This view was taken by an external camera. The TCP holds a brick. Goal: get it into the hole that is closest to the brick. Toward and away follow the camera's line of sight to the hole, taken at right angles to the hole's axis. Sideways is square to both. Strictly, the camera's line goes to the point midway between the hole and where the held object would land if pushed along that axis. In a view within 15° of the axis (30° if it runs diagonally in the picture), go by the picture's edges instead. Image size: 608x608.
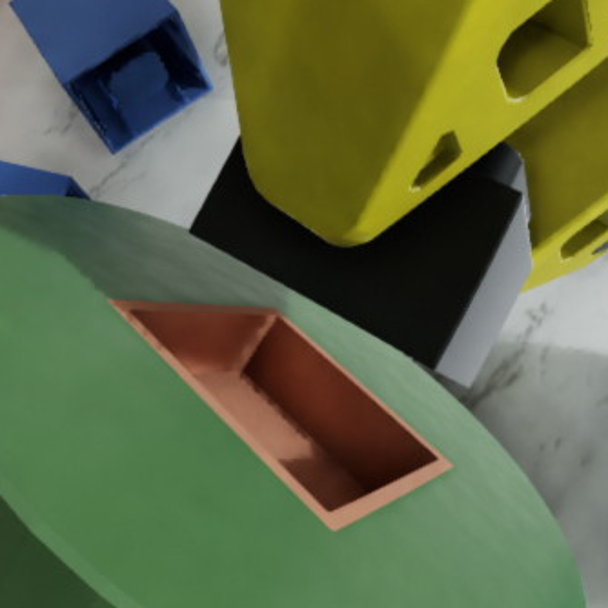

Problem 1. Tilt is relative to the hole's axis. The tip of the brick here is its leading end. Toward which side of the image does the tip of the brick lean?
Right

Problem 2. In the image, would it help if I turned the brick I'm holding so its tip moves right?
No

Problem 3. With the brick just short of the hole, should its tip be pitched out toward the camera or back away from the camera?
Back away from the camera

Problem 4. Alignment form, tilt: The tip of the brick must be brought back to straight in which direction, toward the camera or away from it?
The tip must be brought back 14° away from the camera.

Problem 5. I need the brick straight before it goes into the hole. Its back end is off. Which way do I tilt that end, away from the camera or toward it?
Toward the camera.
